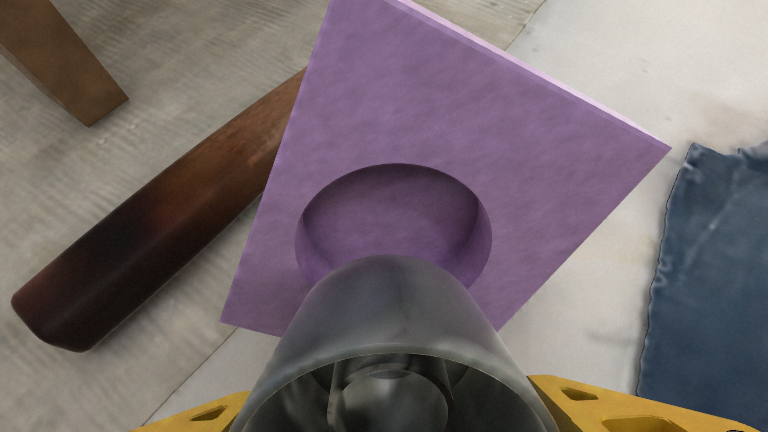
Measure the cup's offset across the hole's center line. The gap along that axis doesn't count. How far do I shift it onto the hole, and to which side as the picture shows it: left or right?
3.2 mm to the right
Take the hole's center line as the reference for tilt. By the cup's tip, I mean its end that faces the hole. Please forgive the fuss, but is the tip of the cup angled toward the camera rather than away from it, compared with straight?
No
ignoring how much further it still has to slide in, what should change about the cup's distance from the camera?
make it closer
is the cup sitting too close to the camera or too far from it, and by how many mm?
too far from the camera, 14.9 mm
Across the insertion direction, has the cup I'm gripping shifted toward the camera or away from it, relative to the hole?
It has shifted away from the camera.
